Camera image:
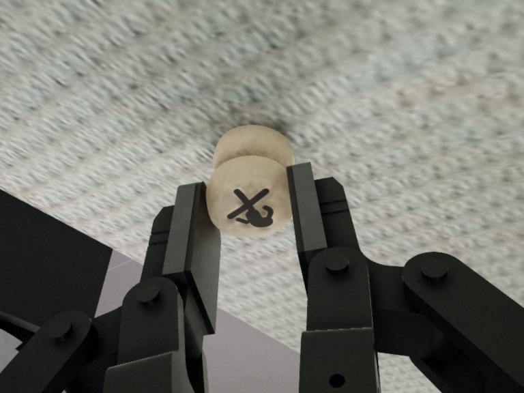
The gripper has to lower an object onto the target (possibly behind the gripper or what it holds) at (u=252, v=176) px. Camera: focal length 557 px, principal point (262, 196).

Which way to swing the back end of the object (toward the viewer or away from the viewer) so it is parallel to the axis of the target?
Away
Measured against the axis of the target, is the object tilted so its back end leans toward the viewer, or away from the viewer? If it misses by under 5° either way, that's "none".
Toward
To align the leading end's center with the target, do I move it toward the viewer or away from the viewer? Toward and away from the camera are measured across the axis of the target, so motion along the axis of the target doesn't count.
Away
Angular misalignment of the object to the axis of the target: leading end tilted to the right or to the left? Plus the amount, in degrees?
Left, 7°
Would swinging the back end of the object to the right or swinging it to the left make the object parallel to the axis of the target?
Left
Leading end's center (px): (249, 184)
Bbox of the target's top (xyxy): [214, 150, 290, 199]
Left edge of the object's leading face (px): (207, 183)
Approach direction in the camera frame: [0.07, -0.80, 0.60]
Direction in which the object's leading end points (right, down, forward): [-0.06, -0.71, 0.70]
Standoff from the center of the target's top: 8 mm
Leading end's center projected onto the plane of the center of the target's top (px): (252, 163)
